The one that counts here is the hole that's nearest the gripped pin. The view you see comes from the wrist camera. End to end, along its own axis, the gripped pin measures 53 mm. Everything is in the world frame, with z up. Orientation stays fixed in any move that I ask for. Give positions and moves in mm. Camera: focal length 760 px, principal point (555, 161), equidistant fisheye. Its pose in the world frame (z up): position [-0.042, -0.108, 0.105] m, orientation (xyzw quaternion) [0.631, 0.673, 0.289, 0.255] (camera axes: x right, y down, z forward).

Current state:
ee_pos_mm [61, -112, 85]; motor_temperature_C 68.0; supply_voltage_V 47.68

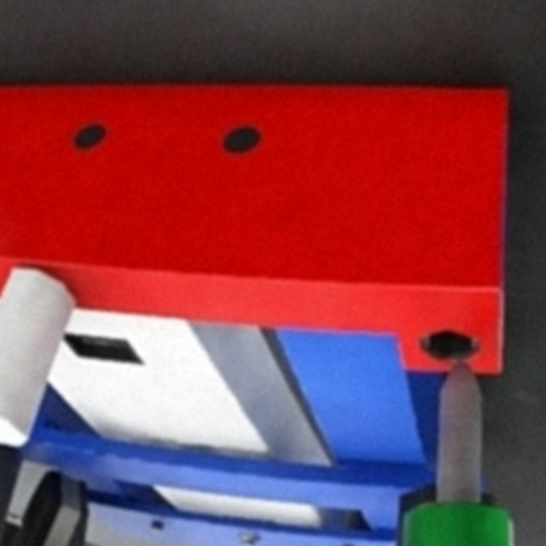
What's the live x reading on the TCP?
61
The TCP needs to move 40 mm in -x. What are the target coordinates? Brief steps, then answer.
Now at [61, -112, 85]
Move by [-40, 0, 0]
x: 61 - 40 = 21
y: -112 + 0 = -112
z: 85 + 0 = 85
So: [21, -112, 85]
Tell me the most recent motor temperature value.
68.0 C
